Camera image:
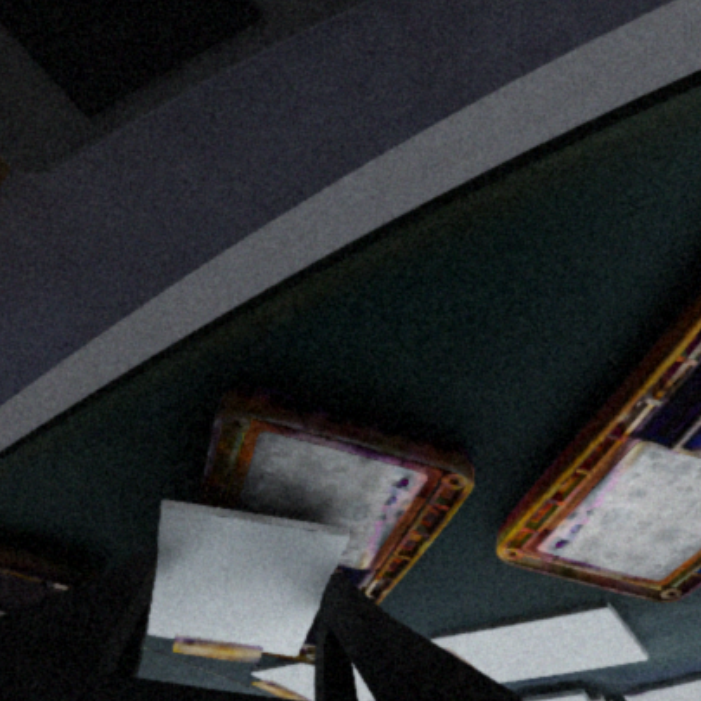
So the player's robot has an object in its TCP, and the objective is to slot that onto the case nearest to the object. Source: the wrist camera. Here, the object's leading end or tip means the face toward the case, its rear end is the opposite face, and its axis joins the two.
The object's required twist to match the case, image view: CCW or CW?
CW
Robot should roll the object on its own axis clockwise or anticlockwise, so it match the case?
clockwise
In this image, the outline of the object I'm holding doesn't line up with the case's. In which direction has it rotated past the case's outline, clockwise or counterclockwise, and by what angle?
Counterclockwise, 1.8°.
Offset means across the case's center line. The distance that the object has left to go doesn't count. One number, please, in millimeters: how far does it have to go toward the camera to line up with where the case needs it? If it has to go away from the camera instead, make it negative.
-7.0 mm
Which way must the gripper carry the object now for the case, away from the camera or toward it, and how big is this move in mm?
Away from the camera, 7.0 mm.
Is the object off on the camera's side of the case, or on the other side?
the camera's side
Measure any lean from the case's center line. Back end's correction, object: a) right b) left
b
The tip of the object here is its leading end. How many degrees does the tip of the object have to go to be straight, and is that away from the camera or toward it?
6.9°, toward the camera
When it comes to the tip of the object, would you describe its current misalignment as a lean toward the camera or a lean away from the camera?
Away
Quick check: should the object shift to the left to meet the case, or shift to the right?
It should shift to the right.
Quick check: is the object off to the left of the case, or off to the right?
It's off to the left.
